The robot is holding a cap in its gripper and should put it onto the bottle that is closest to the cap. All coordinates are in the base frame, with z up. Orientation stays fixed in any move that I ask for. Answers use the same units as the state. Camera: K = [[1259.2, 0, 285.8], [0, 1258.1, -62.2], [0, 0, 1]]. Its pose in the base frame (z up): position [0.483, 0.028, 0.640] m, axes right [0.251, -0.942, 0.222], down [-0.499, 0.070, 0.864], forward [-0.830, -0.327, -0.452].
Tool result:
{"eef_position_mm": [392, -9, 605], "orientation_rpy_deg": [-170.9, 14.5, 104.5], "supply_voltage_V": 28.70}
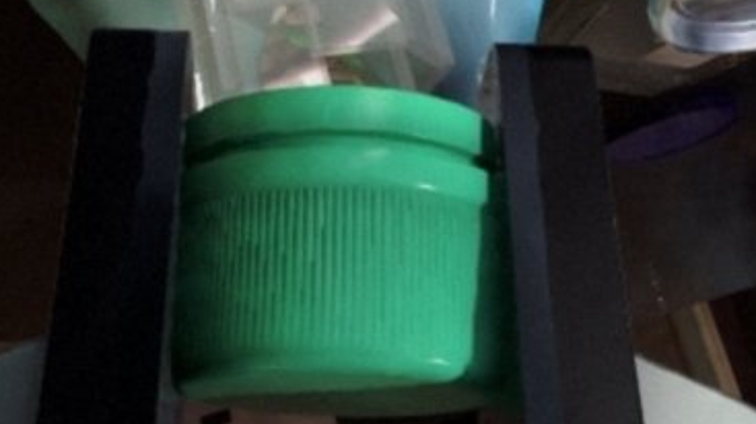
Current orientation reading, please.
[-170.9, 14.5, 104.5]
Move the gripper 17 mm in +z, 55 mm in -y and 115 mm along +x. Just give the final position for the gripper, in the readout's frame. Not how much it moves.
[507, -64, 622]
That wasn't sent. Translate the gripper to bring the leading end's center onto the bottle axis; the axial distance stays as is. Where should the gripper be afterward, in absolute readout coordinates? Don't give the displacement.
[392, -9, 605]
